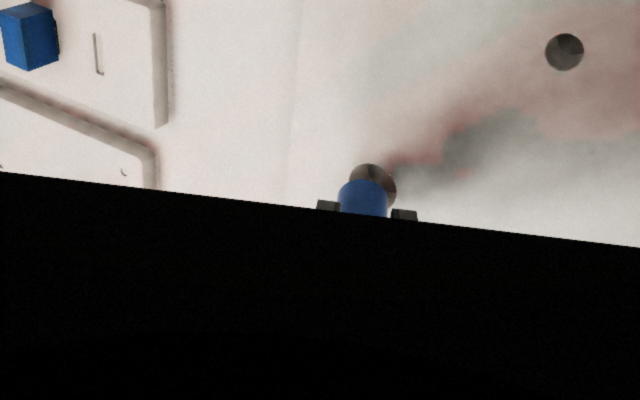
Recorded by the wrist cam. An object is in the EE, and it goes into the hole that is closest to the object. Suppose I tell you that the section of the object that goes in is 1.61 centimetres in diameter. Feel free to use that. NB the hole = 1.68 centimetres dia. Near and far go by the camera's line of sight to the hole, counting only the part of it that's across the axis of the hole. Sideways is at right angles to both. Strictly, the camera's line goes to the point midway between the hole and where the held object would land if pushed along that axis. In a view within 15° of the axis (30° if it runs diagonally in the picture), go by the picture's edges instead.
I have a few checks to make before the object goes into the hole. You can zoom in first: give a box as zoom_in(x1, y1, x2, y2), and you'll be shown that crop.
zoom_in(300, 140, 400, 240)
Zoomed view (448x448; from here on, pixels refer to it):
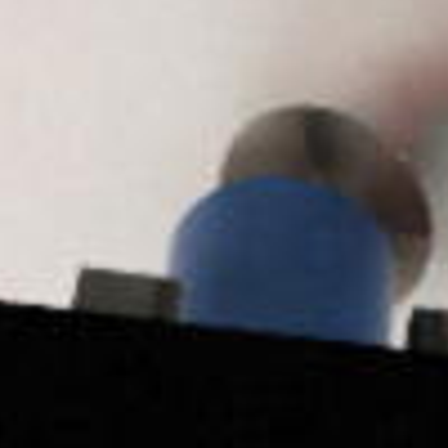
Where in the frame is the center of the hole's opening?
(323,213)
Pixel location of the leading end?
(281,261)
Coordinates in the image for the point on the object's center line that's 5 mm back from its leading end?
(277,307)
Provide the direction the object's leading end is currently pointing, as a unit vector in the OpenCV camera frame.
[0.11, -0.64, 0.76]
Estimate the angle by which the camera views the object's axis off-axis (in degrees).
40°
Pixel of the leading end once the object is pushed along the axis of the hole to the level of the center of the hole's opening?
(324,218)
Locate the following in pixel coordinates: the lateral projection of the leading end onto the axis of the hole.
(279,256)
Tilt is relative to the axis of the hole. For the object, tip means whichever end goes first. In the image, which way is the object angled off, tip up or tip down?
Tip up
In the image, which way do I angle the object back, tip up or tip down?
Tip down
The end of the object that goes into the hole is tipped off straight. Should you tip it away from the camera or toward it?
toward
